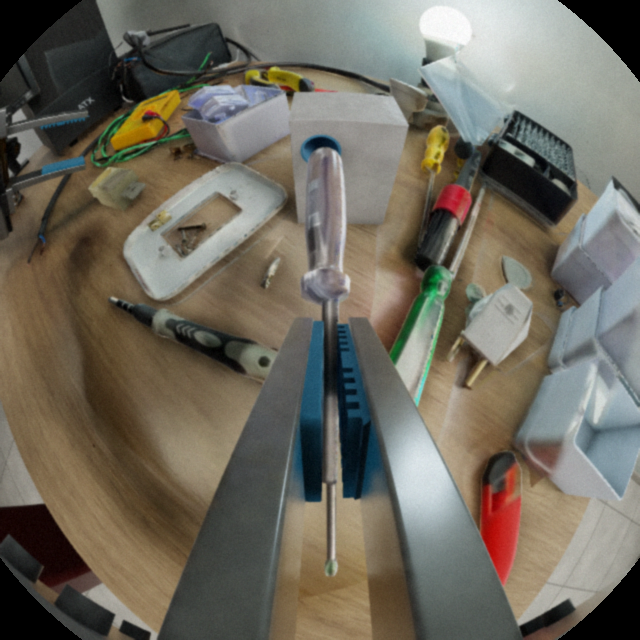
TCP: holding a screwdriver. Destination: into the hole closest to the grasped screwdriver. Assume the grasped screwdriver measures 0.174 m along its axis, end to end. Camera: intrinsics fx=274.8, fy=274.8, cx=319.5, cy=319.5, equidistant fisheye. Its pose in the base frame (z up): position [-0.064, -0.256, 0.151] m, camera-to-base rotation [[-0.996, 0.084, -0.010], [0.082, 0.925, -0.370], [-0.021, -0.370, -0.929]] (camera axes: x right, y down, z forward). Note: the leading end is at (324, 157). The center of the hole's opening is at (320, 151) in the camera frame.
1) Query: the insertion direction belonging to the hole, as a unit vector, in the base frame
[-0.08, -1.00, 0.00]
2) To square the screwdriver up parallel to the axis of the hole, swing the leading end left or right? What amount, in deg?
0 deg
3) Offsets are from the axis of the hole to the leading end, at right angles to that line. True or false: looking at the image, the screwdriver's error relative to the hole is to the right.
True
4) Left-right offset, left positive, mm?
-1.9 mm
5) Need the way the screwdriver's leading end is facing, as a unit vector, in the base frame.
[-0.08, -1.00, 0.01]
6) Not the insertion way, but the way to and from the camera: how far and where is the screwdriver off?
4.3 mm too close to the camera
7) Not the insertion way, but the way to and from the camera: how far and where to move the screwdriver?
4.3 mm farther from the camera
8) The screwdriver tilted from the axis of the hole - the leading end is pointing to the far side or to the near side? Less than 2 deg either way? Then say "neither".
neither
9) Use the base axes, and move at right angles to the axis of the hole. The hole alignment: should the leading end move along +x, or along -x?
+x
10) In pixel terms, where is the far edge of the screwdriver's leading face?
(324, 168)
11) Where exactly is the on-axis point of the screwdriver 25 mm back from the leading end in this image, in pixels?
(325, 188)
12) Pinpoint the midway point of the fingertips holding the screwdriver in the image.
(330, 353)
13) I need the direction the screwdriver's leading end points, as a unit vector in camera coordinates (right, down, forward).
[0.00, -0.93, 0.36]
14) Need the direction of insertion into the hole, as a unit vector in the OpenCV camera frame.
[0.00, -0.93, 0.37]
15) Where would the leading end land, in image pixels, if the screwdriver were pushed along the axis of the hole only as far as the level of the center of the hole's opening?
(324, 145)
